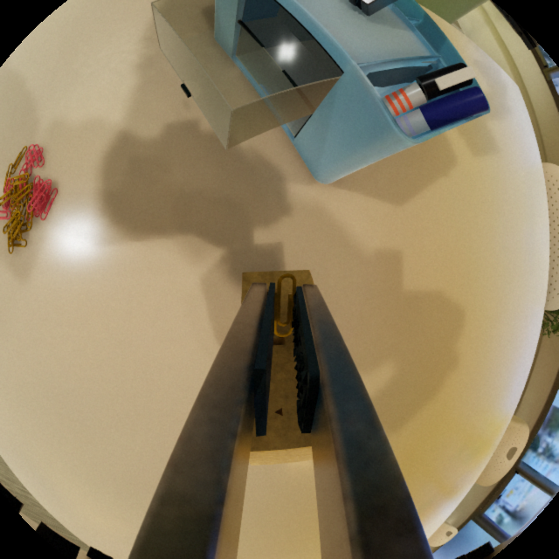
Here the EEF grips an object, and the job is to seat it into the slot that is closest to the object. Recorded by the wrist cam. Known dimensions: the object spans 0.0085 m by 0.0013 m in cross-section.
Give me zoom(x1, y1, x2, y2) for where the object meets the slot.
zoom(240, 270, 340, 370)
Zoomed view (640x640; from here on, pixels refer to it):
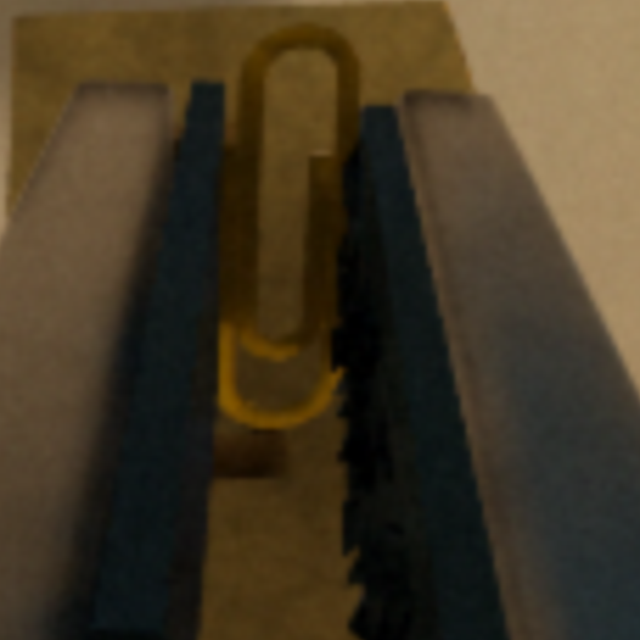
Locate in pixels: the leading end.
[274, 426]
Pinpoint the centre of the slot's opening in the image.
[208, 458]
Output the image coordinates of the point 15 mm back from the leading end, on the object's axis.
[282, 240]
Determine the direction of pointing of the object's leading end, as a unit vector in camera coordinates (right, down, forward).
[-0.02, 0.88, 0.47]
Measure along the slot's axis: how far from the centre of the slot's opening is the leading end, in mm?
2.8 mm
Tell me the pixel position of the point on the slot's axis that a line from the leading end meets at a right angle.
[208, 434]
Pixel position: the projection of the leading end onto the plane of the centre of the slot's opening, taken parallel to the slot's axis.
[273, 451]
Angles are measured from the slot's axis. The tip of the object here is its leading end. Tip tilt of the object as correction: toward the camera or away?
As correction, the tip should be tilted 11° away from the camera.
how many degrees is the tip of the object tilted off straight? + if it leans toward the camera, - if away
+11°
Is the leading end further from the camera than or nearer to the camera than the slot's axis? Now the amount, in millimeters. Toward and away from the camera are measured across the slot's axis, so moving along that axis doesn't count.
0.8 mm further
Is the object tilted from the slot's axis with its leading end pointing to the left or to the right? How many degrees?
1 degree right
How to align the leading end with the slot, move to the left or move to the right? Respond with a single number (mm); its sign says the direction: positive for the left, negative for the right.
4.3
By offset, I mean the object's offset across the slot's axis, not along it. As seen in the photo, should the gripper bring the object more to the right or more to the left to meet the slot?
It should bring it more to the left.
